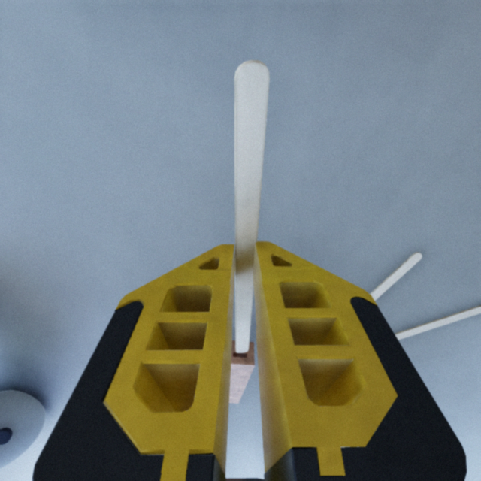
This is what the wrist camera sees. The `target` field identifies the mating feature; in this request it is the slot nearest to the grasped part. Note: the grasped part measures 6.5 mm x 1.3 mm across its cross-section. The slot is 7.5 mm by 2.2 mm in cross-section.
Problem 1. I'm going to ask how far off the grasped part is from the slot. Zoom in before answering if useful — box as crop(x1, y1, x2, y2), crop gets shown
crop(210, 300, 310, 400)
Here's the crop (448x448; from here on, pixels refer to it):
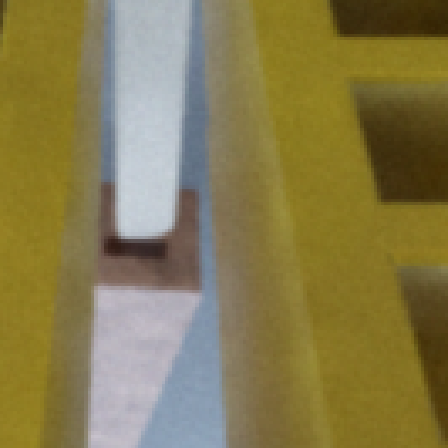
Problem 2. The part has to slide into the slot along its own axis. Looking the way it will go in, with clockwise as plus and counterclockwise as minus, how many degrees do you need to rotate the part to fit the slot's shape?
+9°
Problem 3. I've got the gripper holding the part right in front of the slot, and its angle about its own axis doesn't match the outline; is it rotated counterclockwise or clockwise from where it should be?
It's rotated 9° counterclockwise from where it should be.
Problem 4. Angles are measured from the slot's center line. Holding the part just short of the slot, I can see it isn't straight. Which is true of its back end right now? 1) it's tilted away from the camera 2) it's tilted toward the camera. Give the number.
2
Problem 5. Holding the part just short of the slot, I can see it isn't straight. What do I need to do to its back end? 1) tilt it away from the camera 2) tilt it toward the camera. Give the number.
1
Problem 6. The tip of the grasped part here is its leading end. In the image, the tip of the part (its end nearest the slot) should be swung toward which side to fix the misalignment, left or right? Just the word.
left
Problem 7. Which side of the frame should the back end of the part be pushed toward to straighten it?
Right
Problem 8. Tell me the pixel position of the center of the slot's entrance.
(137, 248)
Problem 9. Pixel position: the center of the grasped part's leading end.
(145, 233)
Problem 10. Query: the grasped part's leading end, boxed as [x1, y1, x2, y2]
[119, 224, 170, 243]
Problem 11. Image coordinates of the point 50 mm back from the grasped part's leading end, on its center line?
(153, 21)
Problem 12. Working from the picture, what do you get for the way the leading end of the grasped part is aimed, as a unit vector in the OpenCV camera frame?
[-0.01, 0.63, 0.78]
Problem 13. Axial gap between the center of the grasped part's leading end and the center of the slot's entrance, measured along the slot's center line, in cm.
0.4 cm
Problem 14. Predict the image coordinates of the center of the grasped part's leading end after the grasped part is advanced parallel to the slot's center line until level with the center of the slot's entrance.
(139, 251)
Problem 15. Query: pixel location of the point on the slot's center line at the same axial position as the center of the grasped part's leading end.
(142, 230)
